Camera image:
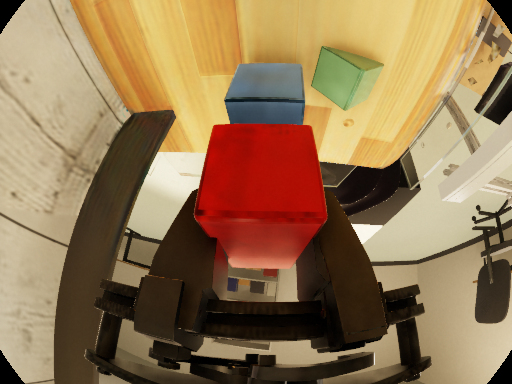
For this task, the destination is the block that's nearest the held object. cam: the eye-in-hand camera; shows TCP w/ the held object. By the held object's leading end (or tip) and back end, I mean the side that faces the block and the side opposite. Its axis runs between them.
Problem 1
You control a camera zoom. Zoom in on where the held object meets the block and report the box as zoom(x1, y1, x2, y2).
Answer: zoom(150, 30, 400, 280)
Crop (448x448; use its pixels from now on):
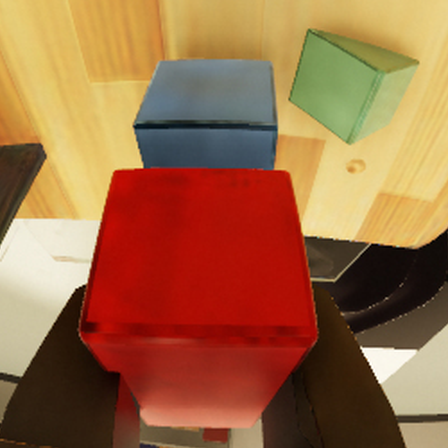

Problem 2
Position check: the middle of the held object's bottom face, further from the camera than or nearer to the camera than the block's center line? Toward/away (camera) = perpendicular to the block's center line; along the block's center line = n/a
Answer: nearer

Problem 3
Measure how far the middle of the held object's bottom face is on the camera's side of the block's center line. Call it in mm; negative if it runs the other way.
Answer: 2.5

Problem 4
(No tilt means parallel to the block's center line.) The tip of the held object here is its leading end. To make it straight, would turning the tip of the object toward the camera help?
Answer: Yes

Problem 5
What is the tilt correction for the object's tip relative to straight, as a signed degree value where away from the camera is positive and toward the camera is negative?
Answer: -4°

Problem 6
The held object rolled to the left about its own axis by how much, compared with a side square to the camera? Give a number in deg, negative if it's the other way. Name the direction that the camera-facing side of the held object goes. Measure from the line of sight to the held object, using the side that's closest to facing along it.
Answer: 1

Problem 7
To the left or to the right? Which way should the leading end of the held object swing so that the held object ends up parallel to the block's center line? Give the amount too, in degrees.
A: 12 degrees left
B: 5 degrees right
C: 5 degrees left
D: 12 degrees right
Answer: B

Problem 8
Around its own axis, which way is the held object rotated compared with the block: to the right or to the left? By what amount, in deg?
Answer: right, 3 degrees
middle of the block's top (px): (210, 219)
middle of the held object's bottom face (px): (202, 271)
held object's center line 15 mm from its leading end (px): (200, 333)
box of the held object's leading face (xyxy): [111, 168, 292, 329]
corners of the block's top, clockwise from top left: (128, 124), (280, 125), (260, 281), (170, 275)
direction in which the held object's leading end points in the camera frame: [0.04, -0.86, 0.51]
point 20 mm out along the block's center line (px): (202, 290)
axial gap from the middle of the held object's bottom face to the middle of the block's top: 16.7 mm
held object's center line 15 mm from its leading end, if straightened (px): (194, 335)
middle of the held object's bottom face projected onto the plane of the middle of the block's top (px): (209, 213)
